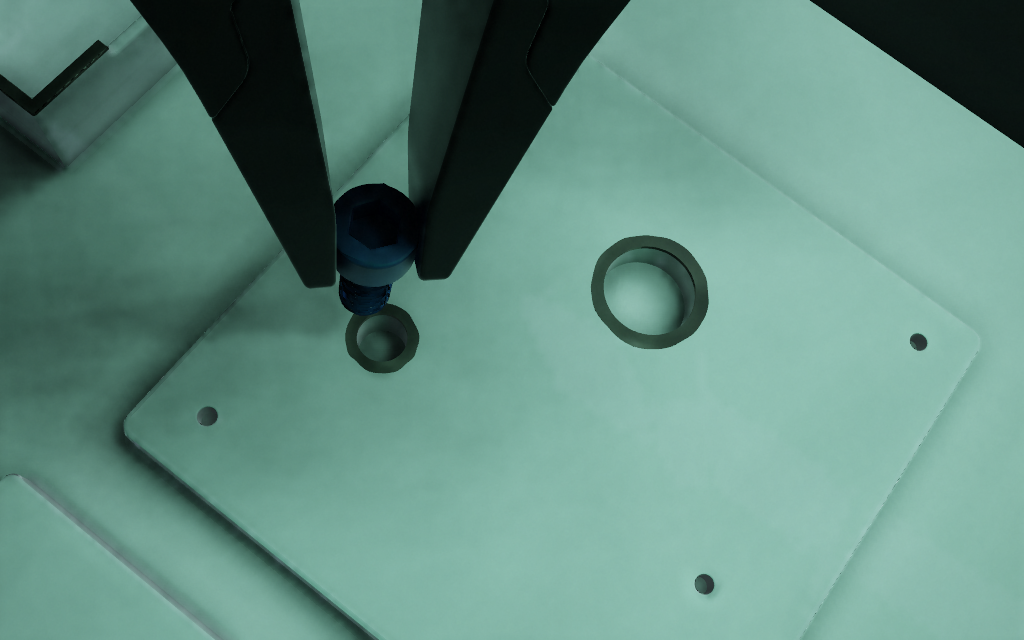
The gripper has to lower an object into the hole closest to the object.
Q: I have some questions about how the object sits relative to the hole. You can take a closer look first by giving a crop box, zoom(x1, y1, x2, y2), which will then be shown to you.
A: zoom(250, 200, 470, 420)
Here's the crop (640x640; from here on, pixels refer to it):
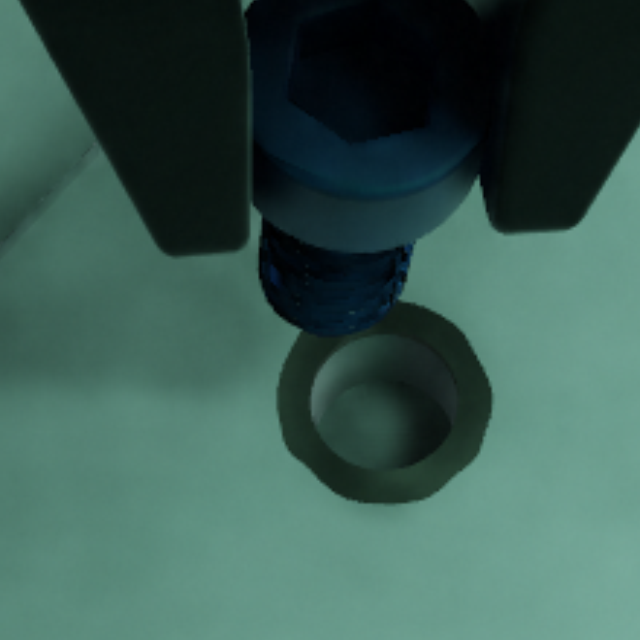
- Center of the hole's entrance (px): (384, 399)
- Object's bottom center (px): (331, 270)
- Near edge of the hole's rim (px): (387, 470)
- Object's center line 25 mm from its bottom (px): (361, 94)
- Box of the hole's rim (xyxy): [309, 329, 458, 470]
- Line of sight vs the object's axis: 19.4°
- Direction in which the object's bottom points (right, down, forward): [-0.18, 0.30, 0.93]
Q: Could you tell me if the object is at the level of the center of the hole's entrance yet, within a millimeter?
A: No
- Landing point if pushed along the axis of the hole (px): (338, 377)
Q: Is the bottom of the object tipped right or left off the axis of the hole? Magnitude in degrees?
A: Left, 4.2°
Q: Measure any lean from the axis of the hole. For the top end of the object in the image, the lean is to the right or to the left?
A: right
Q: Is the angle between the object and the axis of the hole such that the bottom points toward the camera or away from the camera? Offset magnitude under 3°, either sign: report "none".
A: none
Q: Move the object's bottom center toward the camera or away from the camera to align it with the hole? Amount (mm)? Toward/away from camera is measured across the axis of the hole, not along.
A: Toward, 1.5 mm
